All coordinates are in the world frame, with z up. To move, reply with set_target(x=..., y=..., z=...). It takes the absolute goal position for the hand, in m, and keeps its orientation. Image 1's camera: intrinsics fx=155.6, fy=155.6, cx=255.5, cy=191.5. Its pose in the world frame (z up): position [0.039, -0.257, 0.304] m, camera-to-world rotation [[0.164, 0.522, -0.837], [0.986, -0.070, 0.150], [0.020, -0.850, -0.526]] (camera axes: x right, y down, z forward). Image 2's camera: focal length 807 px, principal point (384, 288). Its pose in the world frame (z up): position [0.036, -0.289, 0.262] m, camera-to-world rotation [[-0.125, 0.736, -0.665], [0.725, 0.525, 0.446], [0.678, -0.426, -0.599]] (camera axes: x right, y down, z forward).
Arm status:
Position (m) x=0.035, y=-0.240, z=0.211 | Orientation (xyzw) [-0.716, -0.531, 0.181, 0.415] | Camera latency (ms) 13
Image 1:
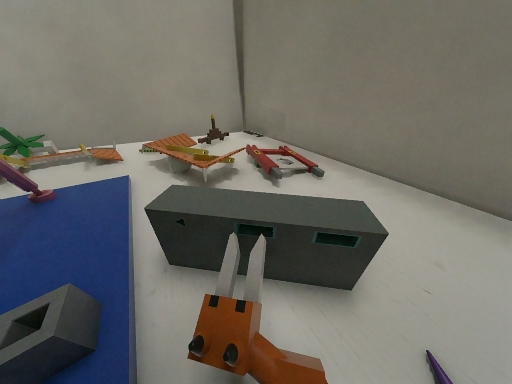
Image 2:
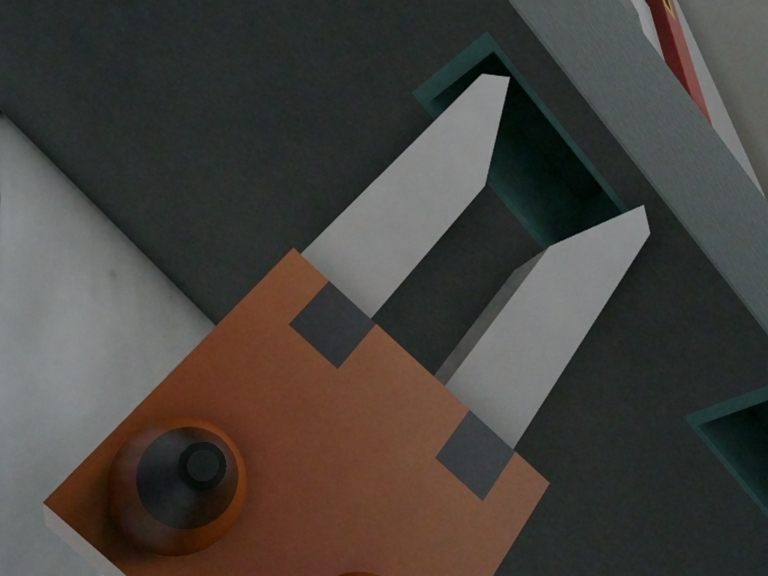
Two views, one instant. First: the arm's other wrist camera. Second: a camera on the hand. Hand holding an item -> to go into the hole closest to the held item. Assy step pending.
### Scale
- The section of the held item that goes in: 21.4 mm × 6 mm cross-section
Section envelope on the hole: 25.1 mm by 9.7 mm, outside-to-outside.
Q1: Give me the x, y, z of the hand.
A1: x=0.035, y=-0.240, z=0.211
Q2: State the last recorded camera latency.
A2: 13 ms
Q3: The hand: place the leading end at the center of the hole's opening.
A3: set_target(x=0.024, y=-0.234, z=0.203)
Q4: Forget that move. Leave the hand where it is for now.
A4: set_target(x=0.035, y=-0.240, z=0.211)
